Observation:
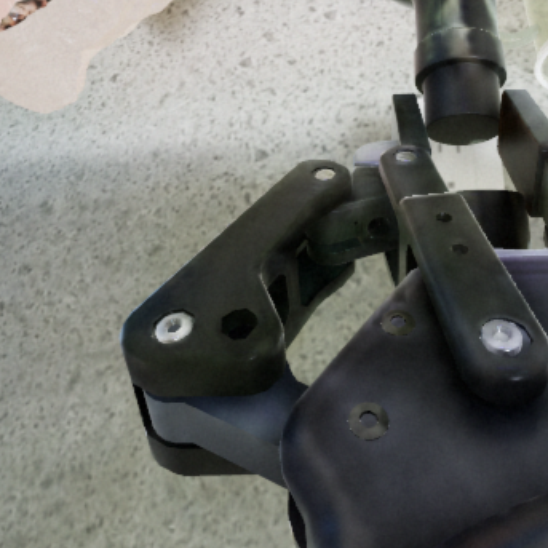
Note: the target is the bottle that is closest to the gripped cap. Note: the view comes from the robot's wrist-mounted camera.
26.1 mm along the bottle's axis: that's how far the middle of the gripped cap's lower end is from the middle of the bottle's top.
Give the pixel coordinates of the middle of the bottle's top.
(463, 131)

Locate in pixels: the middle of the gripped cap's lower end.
(469, 198)

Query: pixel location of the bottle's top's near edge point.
(462, 113)

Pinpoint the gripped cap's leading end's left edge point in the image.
(415, 201)

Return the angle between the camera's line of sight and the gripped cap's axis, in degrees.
81

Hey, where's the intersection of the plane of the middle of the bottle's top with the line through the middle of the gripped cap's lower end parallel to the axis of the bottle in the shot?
(463, 114)

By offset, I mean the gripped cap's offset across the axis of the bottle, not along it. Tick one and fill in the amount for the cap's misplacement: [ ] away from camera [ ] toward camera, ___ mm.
Toward camera, 12 mm

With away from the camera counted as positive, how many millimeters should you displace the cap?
12 mm

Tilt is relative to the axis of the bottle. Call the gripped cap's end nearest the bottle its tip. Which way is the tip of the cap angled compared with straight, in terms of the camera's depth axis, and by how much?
Toward the camera, 9°
